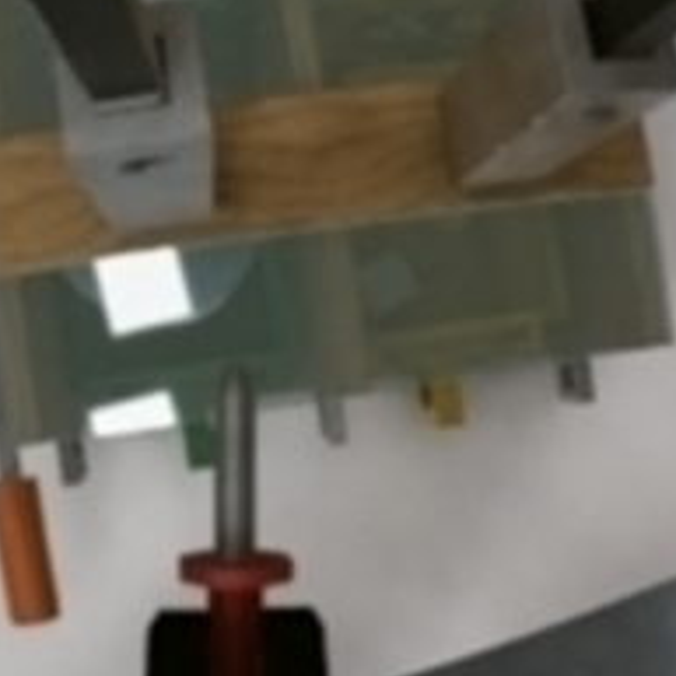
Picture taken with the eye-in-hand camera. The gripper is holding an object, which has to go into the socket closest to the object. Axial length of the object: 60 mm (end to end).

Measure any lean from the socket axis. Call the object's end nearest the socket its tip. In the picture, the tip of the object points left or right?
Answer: right
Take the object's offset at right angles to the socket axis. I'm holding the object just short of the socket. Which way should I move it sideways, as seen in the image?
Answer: Left.
